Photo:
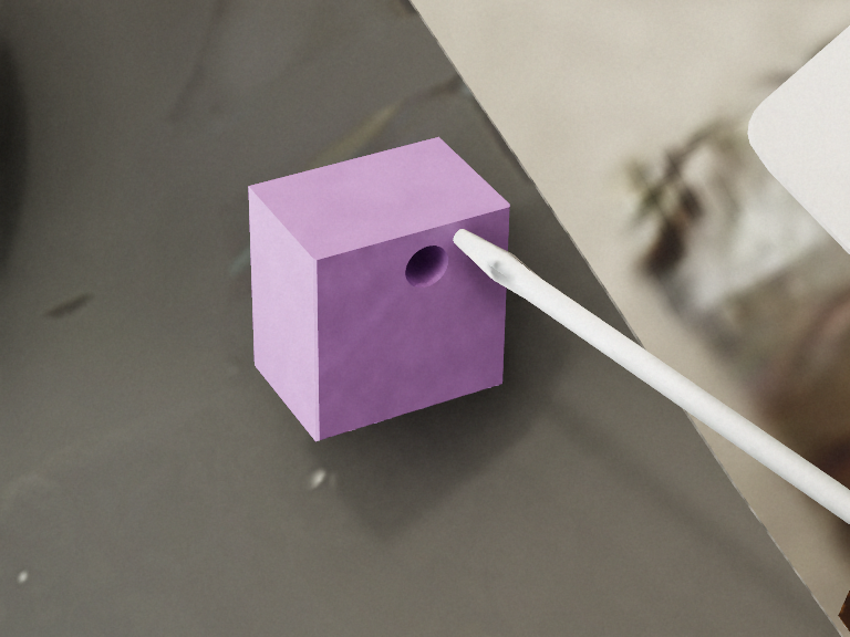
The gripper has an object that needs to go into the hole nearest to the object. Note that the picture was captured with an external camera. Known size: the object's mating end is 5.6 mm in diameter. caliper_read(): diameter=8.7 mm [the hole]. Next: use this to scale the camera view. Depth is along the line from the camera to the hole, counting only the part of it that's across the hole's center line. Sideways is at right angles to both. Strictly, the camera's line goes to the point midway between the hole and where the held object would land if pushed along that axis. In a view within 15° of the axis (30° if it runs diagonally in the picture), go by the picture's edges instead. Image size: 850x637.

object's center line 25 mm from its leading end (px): [557, 304]
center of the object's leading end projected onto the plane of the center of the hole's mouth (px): [456, 233]
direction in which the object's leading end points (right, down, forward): [-0.67, -0.49, 0.57]
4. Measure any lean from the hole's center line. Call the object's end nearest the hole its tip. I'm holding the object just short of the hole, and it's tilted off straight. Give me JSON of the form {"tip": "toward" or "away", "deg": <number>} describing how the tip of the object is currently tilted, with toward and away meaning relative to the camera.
{"tip": "toward", "deg": 12}
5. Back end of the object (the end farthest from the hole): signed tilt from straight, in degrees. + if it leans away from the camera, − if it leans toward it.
12°
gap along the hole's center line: 1.2 mm
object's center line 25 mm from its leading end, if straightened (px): [530, 307]
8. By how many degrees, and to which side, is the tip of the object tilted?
9° to the left
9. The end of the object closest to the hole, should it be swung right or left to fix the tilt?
It should be swung right.
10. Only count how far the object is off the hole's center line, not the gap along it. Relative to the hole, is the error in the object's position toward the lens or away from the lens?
Toward the lens
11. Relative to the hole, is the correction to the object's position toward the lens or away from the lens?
Away from the lens
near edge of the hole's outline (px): [414, 253]
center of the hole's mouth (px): [426, 266]
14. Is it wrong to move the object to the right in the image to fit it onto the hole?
Yes
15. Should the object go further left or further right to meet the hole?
left
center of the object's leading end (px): [459, 236]
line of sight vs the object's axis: 55 degrees
